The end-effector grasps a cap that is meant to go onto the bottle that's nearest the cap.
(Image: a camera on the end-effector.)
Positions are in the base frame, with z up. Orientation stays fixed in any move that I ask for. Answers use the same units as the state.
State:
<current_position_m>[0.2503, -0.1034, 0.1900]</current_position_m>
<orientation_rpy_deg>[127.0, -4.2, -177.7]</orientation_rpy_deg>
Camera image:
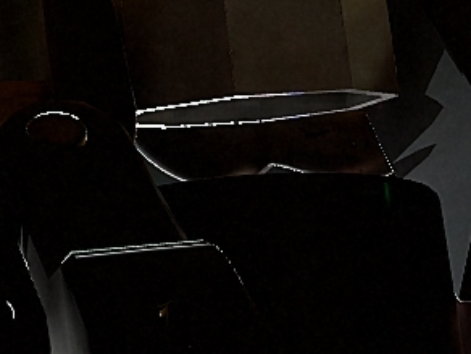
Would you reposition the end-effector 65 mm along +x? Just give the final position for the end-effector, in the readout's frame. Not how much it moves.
[0.3153, -0.1034, 0.1900]
